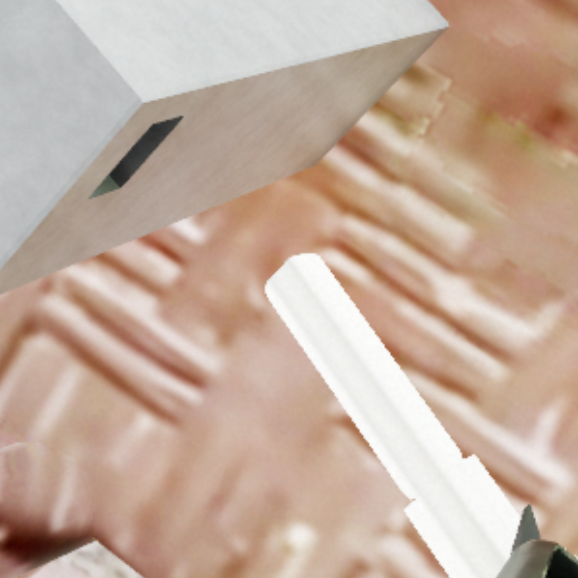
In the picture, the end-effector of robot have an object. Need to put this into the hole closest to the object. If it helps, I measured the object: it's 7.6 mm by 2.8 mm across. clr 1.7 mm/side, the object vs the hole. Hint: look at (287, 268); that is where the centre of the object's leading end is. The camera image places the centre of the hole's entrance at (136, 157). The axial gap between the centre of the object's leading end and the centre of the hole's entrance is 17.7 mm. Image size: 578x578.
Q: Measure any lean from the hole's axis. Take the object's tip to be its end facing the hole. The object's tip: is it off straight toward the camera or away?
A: Away, by 10.4°.

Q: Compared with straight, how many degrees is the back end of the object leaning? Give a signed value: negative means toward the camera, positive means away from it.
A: -10.4°

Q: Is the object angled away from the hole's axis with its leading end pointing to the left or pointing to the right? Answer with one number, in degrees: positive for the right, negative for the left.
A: 5.3

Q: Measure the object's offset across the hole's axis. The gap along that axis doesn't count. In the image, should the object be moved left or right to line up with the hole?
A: Left

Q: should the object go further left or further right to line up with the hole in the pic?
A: further left

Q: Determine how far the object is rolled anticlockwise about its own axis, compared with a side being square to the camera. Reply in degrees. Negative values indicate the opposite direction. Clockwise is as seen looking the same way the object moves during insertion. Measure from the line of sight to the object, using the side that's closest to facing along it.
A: 31.2

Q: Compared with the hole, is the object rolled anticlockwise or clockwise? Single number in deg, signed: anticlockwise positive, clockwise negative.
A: 0.4
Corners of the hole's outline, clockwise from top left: (152, 124), (186, 114), (121, 188), (85, 200)
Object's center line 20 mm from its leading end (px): (412, 444)
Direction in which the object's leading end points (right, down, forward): [-0.56, -0.74, 0.37]
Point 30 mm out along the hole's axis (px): (341, 398)
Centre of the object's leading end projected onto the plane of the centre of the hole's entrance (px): (168, 130)
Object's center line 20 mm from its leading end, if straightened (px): (429, 433)
